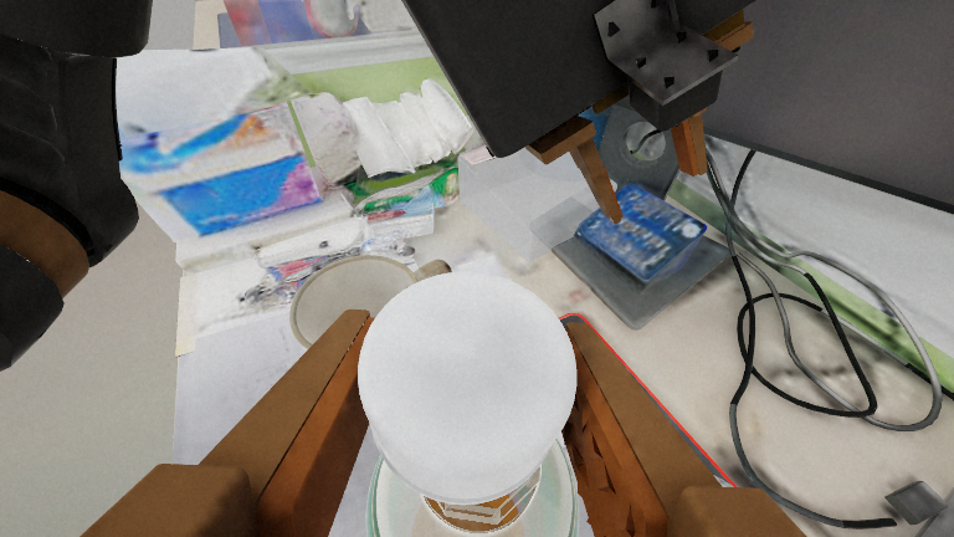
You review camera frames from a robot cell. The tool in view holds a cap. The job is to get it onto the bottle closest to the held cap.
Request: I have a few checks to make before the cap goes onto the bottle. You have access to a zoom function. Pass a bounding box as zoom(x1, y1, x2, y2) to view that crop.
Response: zoom(260, 167, 630, 537)
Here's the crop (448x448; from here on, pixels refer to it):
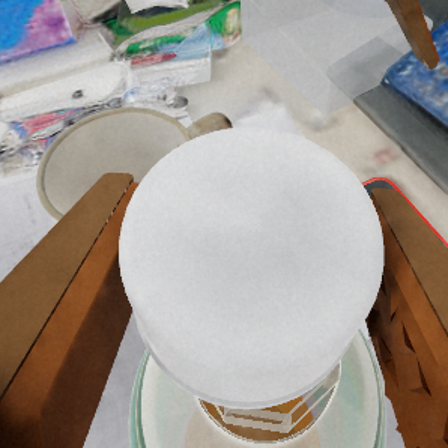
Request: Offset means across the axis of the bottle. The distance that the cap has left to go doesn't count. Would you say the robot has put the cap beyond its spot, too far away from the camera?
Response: Yes
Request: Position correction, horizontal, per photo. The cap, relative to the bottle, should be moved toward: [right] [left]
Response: Right
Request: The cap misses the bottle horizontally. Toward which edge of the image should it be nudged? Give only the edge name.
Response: right
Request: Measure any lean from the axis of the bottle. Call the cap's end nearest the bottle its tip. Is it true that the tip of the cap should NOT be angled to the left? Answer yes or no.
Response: yes
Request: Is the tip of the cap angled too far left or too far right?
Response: Too far left
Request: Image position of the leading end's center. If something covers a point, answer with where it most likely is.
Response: [248, 278]
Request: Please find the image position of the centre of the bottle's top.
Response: [266, 333]
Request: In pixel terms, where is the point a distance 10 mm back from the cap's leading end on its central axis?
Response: [251, 246]
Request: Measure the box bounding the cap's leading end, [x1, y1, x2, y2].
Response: [134, 184, 358, 409]
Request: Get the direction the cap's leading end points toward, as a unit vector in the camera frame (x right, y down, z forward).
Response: [-0.07, 0.65, 0.75]
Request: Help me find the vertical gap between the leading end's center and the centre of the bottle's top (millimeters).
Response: 15.6
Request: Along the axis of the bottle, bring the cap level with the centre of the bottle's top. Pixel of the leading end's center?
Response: [247, 316]
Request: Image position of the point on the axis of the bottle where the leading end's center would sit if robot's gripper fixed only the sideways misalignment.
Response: [271, 297]
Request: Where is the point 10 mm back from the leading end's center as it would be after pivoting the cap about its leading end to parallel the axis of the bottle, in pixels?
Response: [249, 244]
